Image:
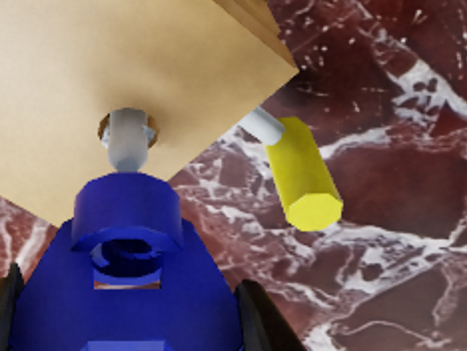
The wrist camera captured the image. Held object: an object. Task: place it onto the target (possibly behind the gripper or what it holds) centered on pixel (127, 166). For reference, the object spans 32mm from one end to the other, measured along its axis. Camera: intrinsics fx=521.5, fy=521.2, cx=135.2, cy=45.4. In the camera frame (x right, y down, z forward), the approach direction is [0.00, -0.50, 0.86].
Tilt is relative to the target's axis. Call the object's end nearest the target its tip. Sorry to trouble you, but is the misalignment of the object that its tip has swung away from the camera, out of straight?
No

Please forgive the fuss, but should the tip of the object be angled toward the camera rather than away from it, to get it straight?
No
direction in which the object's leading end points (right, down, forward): [-0.01, -0.63, 0.78]
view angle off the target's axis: 43 degrees

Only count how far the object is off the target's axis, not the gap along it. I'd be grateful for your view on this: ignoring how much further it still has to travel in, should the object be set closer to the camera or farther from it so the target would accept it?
closer

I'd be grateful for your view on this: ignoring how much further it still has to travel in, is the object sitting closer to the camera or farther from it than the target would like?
farther
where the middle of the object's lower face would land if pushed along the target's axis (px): (127, 172)
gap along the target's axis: 9 mm
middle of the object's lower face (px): (127, 202)
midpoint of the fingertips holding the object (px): (127, 311)
